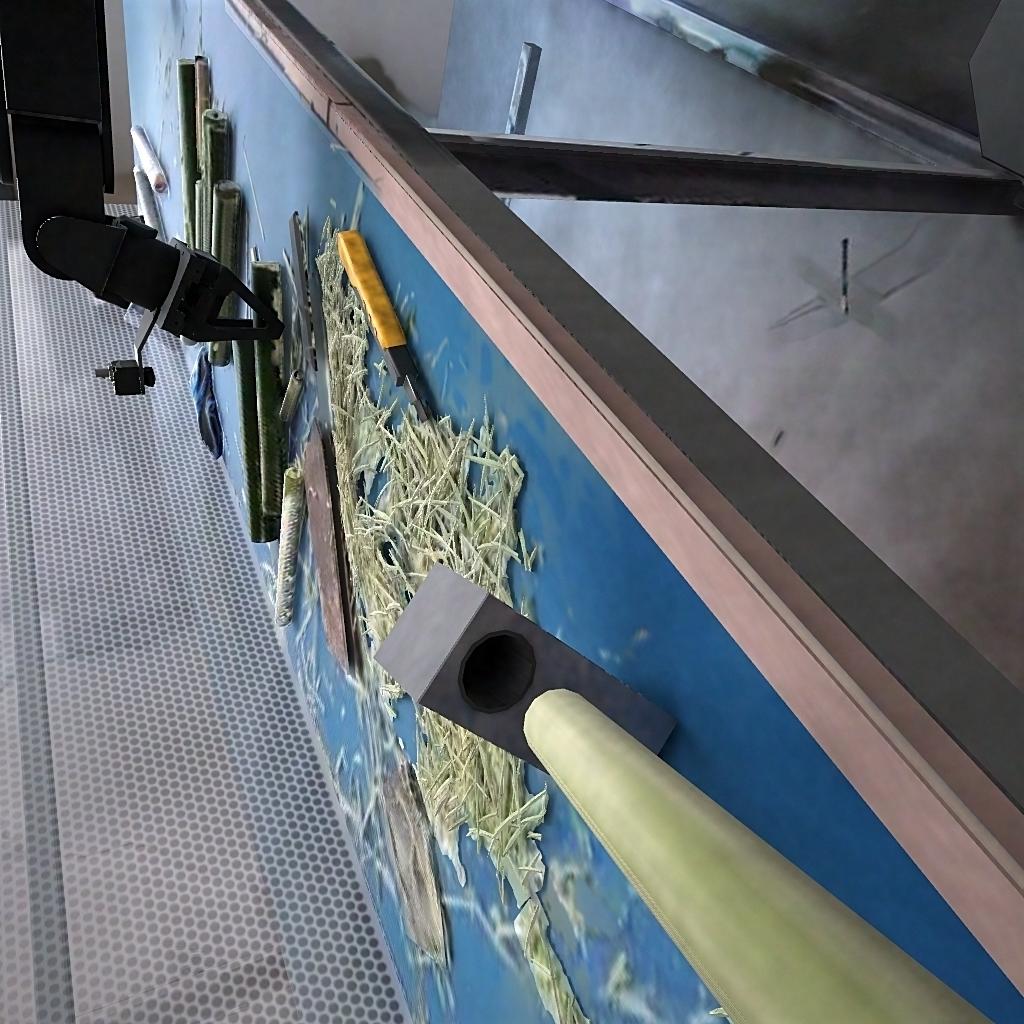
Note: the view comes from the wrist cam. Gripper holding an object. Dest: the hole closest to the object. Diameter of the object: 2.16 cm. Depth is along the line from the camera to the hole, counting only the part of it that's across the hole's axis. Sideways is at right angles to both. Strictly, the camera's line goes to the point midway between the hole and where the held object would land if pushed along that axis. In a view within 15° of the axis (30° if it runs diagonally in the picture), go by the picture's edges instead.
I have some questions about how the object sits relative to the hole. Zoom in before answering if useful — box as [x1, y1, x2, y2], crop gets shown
[380, 560, 820, 1000]
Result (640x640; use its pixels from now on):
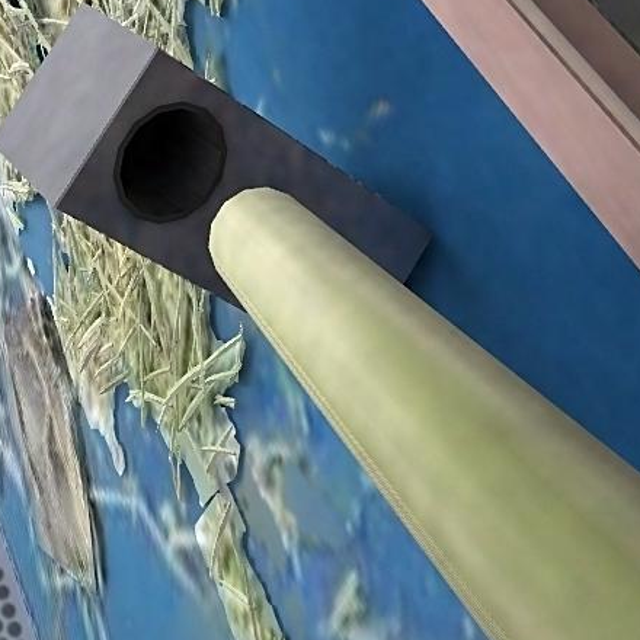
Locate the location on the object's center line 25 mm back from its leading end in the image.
[291, 271]
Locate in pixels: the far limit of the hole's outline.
[207, 191]
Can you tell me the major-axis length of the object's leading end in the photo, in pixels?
106 px
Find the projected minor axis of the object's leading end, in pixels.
100 px
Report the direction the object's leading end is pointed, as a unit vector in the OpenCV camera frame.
[-0.17, 0.02, 0.99]
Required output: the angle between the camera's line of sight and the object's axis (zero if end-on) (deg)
18 degrees
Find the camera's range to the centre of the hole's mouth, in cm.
27.6 cm
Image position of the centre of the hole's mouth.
[171, 163]
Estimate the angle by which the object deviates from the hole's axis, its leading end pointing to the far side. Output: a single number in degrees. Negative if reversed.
22
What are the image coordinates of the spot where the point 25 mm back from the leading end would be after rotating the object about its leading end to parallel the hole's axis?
[329, 294]
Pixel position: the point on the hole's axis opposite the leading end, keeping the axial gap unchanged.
[238, 214]
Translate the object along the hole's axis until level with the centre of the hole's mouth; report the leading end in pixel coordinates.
[192, 187]
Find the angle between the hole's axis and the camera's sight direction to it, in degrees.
35 degrees
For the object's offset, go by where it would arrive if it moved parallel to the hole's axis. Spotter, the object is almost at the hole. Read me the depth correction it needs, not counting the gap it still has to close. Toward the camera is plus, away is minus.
+8.5 mm
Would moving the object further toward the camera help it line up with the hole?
Yes
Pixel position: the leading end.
[260, 239]
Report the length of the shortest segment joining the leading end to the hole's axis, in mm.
8.6 mm
